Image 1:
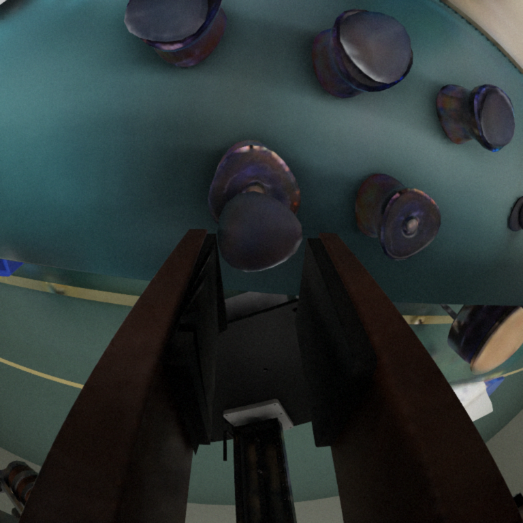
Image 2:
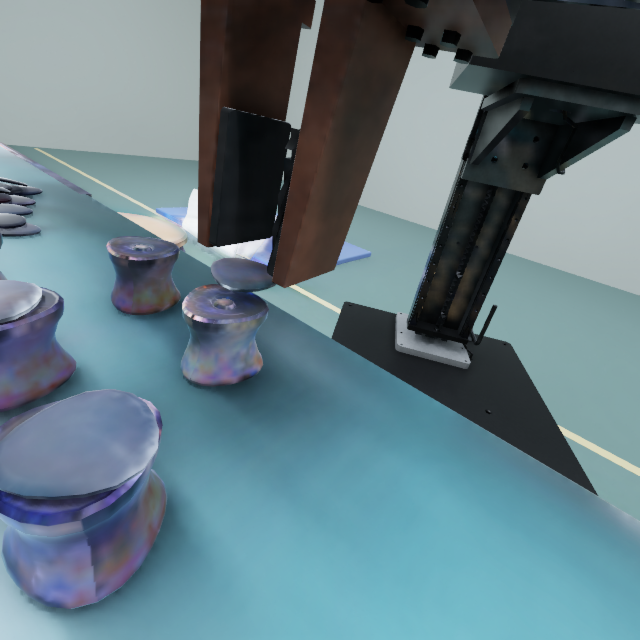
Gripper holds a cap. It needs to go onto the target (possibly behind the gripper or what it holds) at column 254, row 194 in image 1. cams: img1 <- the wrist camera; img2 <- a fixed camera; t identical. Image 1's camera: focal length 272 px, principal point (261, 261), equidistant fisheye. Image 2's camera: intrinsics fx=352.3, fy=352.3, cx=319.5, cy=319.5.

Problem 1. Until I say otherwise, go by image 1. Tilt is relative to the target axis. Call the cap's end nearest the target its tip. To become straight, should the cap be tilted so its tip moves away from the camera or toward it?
It should be tilted so its tip moves toward the camera.
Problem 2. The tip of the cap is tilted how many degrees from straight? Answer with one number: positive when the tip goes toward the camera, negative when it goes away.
-2°
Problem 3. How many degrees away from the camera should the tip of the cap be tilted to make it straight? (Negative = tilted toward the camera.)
-2°
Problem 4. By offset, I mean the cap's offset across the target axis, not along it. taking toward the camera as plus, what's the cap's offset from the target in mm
-7.8 mm
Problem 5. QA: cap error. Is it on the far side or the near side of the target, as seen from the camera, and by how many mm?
Far side, 7.8 mm
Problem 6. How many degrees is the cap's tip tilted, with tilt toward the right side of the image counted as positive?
3°
